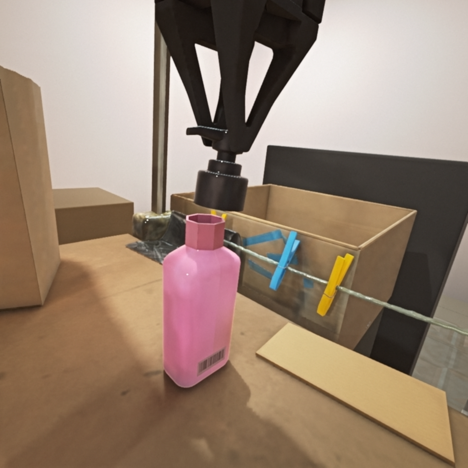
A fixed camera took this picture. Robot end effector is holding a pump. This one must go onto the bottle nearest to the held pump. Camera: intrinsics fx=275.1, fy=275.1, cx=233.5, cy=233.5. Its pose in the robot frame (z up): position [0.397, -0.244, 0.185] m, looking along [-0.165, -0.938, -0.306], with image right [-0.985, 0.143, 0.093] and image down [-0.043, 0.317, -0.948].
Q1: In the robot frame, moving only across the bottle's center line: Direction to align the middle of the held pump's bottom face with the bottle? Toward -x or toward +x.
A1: +x
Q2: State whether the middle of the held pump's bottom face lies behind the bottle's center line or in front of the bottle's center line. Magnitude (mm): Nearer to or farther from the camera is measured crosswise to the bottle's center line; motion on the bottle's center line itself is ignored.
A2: Can't tell exactly from this view: probably between 8 mm in front and 4 mm behind. I'd look again from closer, or from another side.
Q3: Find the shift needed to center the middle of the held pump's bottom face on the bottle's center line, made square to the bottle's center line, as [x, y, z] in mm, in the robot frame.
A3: [8.2, -6.3, 0.0]
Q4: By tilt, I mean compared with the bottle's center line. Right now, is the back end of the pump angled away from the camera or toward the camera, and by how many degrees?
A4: Away from the camera, 3 degrees
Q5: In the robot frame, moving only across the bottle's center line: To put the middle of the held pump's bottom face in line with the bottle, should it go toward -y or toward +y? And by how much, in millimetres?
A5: Hard to tell from this view: probably between 16 mm -y and 4 mm -y. I'd look again from closer, or from another side.
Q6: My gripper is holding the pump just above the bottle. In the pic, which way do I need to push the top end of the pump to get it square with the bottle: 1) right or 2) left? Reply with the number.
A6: 2
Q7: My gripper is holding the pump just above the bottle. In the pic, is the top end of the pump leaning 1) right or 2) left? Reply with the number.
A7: 1
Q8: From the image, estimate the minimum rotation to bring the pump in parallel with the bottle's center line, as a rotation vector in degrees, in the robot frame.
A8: [-2, 5, 0]
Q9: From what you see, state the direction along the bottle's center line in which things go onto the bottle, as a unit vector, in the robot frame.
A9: [0.00, 0.00, -1.00]
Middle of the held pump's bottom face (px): (218,205)
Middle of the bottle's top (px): (205,218)
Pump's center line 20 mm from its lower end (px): (223,177)
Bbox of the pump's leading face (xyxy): [193, 200, 243, 211]
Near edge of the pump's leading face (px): (219,210)
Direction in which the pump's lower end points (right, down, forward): [-0.17, 0.95, 0.25]
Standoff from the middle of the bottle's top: 12 mm
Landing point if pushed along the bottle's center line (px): (217,221)
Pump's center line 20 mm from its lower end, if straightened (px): (220,176)
